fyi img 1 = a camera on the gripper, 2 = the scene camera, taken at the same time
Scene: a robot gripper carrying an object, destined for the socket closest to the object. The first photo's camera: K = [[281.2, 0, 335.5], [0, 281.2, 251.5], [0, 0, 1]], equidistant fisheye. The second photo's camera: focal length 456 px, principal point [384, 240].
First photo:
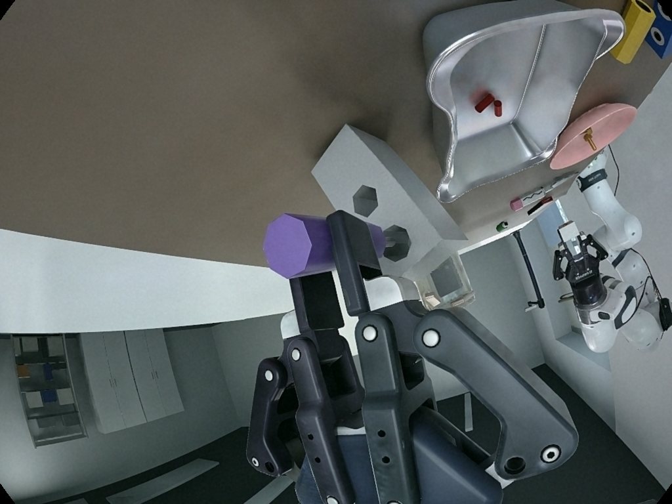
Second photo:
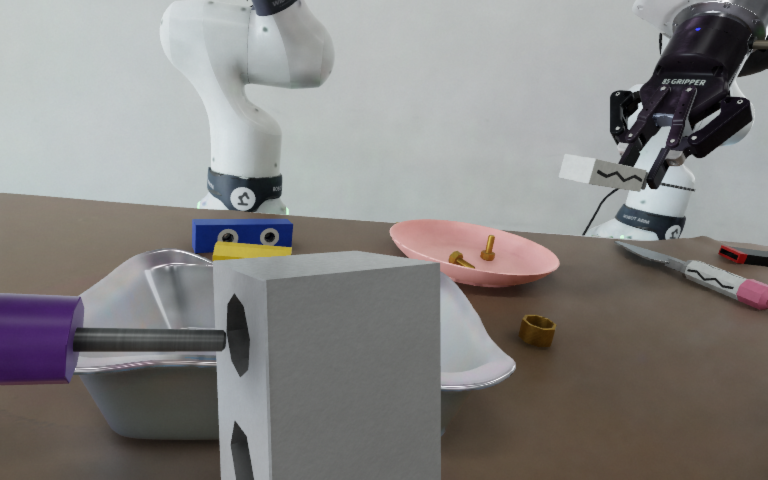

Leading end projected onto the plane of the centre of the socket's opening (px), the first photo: [394, 241]
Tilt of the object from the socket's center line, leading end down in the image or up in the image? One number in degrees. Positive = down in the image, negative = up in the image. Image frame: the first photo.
-1
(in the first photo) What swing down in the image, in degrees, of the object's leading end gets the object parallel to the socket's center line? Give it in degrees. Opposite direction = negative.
1
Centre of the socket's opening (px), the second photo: [237, 335]
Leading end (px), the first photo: [391, 241]
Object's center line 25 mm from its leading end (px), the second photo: [125, 339]
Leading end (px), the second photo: [225, 340]
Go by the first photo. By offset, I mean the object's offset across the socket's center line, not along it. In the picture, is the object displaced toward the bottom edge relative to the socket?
No
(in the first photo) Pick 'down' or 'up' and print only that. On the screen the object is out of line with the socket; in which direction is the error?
up
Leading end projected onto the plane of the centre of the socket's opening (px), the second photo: [237, 338]
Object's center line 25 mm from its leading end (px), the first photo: [376, 242]
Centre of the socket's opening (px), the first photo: [394, 243]
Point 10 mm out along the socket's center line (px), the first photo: [386, 243]
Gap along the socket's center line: 3.4 mm
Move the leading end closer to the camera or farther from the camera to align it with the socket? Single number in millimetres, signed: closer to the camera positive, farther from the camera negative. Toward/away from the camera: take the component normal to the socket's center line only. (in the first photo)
0.5
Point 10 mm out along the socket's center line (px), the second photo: [200, 341]
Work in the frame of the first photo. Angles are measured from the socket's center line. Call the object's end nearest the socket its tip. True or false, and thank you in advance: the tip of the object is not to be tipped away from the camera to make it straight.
True
